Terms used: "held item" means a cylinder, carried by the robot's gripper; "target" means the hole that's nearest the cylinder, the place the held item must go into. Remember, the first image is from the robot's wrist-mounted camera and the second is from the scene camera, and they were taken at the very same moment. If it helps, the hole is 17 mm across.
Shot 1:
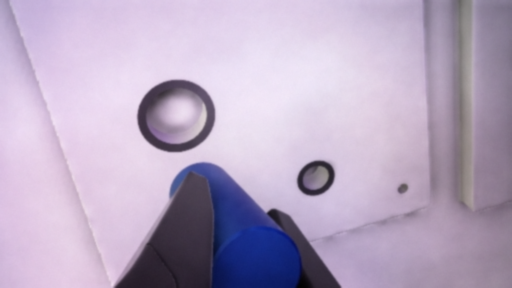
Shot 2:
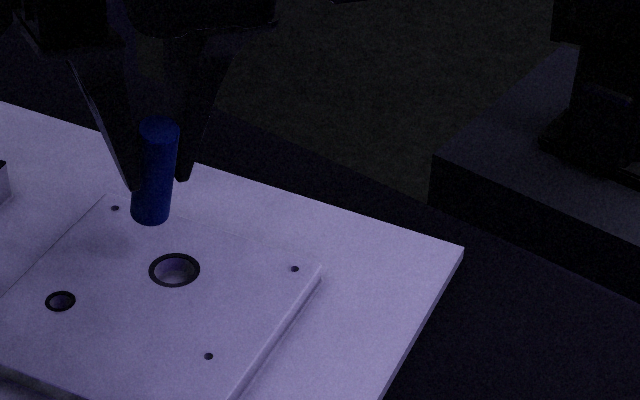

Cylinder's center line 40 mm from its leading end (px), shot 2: [157, 145]
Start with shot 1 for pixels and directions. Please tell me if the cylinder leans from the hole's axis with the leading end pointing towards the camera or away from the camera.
Away
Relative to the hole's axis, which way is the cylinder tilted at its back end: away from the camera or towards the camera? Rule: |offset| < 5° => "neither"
Towards
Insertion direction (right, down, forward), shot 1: [-0.24, -0.40, 0.88]
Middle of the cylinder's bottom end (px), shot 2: [149, 212]
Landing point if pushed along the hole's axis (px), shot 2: [153, 263]
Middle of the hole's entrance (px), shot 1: [176, 117]
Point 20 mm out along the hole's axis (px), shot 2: [171, 234]
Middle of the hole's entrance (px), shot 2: [174, 269]
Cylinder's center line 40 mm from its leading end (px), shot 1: [243, 253]
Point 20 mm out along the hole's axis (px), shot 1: [186, 145]
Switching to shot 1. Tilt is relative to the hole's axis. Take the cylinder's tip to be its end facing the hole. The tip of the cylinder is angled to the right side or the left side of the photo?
It is angled to the left side.
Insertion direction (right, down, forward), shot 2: [-0.03, 0.78, 0.62]
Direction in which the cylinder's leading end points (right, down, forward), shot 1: [-0.28, -0.19, 0.94]
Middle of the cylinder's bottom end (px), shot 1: [201, 193]
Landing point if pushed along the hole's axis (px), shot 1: [186, 146]
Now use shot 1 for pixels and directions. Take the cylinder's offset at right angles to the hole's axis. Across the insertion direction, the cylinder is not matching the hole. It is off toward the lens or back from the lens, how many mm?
Back from the lens, 9.8 mm.
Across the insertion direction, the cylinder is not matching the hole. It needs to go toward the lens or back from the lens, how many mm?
Toward the lens, 9.8 mm.
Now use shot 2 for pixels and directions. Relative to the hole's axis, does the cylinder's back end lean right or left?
Right
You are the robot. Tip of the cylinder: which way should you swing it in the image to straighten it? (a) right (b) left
a
